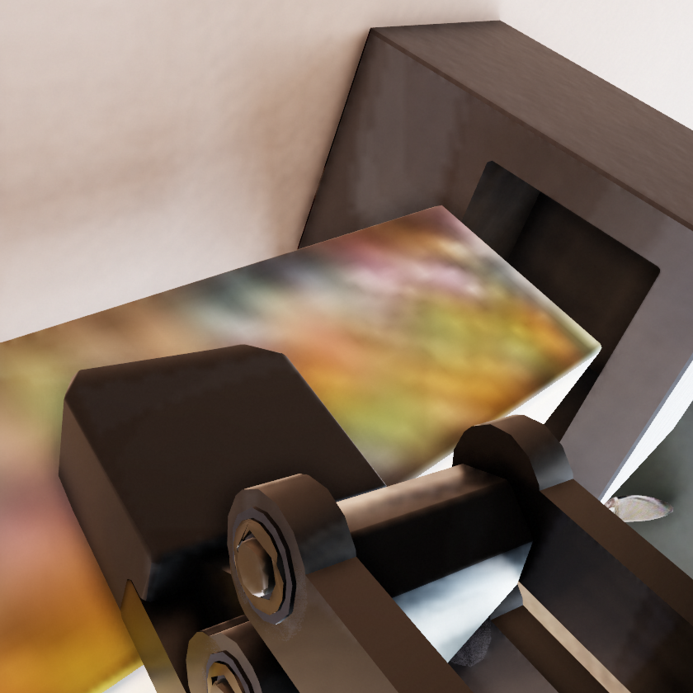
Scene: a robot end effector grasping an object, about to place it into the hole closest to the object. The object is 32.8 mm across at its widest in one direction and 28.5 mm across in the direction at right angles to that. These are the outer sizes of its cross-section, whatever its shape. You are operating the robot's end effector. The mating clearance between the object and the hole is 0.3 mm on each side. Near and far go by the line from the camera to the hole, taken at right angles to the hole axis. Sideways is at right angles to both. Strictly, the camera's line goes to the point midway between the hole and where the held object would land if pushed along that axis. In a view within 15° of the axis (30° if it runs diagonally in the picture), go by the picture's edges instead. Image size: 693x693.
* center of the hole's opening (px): (523,307)
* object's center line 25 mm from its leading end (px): (340,427)
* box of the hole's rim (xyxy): [410, 158, 662, 448]
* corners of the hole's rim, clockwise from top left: (488,158), (662,269), (555,448), (410,339)
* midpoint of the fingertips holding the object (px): (115,540)
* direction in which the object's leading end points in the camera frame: [0.58, -0.27, 0.77]
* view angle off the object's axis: 39°
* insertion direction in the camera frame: [0.56, -0.28, 0.78]
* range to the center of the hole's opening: 13.6 cm
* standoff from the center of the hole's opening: 15.4 mm
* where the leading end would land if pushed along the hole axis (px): (514,328)
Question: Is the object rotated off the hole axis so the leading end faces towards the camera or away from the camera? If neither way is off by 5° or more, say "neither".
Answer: neither
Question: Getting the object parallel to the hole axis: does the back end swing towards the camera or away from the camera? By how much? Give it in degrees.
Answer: 1° towards
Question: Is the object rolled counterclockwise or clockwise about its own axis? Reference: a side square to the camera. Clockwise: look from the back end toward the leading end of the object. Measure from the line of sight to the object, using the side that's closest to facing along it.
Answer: counterclockwise
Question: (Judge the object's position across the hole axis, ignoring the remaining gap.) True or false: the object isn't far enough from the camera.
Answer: False
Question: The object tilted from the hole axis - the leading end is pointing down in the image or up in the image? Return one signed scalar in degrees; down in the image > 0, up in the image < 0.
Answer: 1
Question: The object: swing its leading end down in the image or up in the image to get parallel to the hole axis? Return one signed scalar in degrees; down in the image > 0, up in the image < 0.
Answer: -1
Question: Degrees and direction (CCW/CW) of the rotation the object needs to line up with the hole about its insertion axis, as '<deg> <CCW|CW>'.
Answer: 6 CCW
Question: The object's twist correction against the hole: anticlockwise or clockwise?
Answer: The twist correction is anticlockwise.
